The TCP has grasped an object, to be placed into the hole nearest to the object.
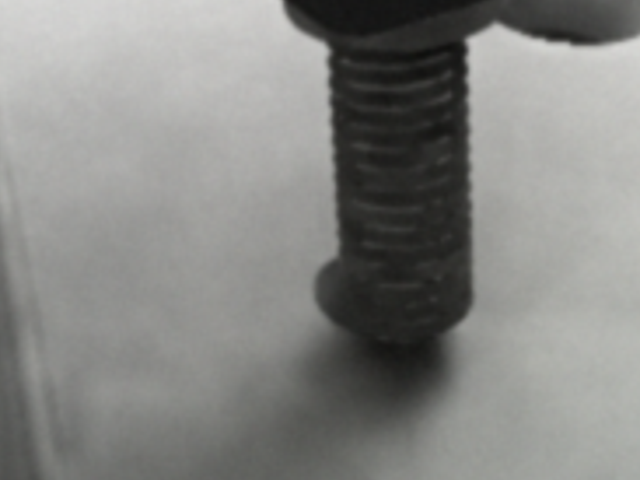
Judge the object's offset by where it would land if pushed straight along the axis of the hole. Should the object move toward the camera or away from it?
away
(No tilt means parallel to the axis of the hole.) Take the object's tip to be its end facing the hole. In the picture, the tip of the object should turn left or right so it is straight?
left
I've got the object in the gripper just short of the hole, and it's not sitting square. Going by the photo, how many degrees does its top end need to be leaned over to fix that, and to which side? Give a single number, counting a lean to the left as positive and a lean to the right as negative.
-7.0°
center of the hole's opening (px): [382, 291]
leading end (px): [407, 305]
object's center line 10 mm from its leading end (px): [401, 164]
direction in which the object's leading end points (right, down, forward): [0.08, 0.94, 0.34]
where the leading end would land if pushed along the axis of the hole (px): [404, 330]
